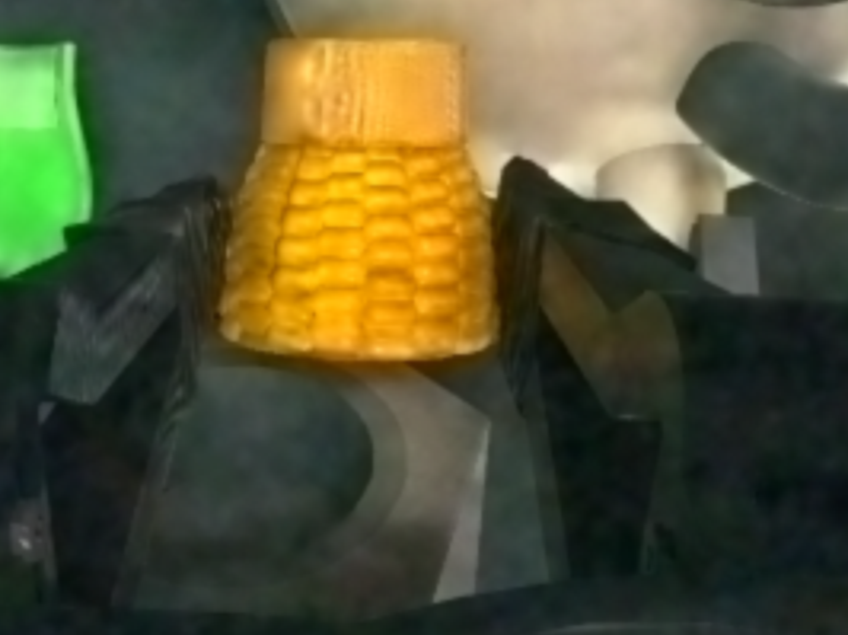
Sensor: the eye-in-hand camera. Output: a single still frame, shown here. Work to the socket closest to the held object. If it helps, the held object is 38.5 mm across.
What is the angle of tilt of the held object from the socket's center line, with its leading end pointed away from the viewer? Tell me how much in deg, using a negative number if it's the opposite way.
-26

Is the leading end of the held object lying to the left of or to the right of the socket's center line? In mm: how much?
Right, 18.3 mm

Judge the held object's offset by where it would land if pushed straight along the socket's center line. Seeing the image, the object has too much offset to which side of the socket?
The right

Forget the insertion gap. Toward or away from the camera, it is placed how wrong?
Too much toward the camera

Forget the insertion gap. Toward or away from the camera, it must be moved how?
Away from the camera

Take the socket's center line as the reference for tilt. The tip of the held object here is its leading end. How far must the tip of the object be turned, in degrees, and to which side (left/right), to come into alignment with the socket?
3 degrees, right

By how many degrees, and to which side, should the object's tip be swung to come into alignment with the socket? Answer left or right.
3 degrees, right

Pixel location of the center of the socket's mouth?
(234, 454)

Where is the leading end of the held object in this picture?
(357, 334)

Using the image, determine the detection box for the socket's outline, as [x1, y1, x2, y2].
[95, 366, 373, 560]

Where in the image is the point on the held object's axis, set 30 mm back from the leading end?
(364, 113)

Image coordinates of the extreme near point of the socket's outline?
(231, 560)

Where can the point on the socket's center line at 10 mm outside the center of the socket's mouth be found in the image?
(230, 404)

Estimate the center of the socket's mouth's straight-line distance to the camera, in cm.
19.0 cm

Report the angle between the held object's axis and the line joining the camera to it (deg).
79°

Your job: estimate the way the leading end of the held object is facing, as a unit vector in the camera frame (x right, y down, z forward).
[-0.01, 0.98, 0.19]

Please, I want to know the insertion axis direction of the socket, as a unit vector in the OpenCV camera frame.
[0.05, 0.79, 0.61]

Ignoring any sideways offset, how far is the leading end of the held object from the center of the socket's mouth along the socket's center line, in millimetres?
23.5 mm

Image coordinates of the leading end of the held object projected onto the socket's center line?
(224, 331)

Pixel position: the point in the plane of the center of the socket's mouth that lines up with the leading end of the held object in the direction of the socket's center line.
(356, 459)
